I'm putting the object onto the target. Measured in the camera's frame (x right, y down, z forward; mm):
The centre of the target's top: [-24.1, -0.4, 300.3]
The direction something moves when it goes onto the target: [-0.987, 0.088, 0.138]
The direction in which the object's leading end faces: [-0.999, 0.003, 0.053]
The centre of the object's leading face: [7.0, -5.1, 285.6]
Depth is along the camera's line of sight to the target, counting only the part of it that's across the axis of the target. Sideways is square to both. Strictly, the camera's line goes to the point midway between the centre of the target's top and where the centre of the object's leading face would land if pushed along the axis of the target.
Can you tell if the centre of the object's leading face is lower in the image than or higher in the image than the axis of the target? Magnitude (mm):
Higher, 2.0 mm
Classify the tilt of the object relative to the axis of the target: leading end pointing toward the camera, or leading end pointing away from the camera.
Toward
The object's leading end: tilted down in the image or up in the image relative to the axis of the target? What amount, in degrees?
Up, 5 degrees
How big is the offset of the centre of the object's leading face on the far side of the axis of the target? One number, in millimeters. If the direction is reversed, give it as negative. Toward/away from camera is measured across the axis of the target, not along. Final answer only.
-10.2
